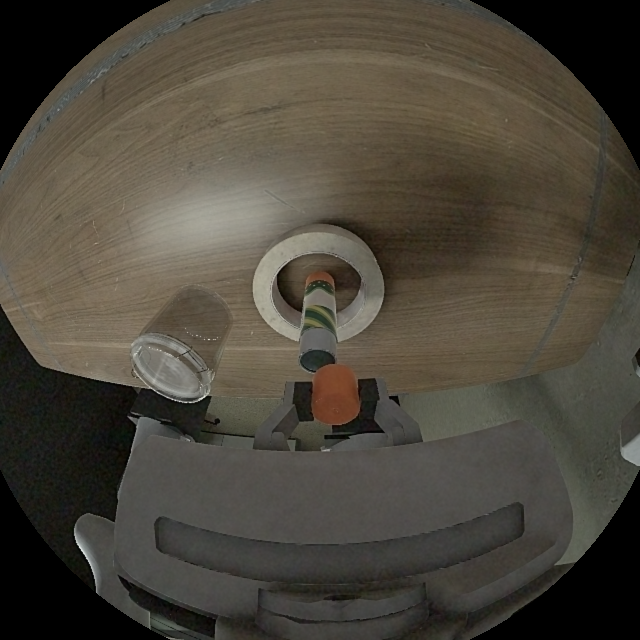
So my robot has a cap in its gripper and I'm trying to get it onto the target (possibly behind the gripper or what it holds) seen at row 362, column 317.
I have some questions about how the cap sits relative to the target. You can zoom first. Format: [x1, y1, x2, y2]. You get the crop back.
[280, 310, 410, 440]
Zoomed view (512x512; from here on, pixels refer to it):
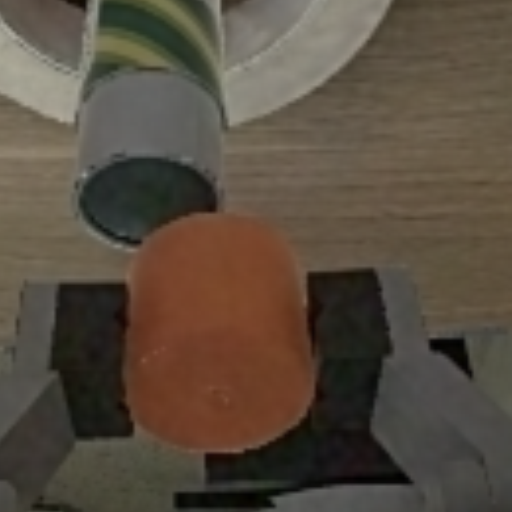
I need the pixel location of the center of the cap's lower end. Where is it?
(213, 280)
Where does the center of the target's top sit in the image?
(148, 205)
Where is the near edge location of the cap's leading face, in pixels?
(215, 211)
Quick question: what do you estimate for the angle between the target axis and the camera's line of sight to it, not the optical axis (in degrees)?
48°
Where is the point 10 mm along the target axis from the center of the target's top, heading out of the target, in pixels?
(147, 255)
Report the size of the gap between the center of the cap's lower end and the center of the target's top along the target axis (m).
0.0112 m
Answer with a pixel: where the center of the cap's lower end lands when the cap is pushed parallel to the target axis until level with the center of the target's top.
(212, 225)
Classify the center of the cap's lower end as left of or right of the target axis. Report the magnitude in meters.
right, 0.0102 m
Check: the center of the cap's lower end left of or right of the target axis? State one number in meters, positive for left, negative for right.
-0.0102
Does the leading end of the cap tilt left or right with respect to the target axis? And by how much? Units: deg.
0°
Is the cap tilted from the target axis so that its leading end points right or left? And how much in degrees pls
0°
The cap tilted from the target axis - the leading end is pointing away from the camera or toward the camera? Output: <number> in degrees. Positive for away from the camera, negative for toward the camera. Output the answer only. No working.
11
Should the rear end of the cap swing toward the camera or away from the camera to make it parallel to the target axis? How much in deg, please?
away, 11°
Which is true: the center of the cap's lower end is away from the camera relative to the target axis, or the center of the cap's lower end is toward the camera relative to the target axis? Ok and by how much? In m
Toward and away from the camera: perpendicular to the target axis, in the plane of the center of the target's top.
away, 0.0048 m
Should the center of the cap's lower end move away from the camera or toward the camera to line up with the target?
toward
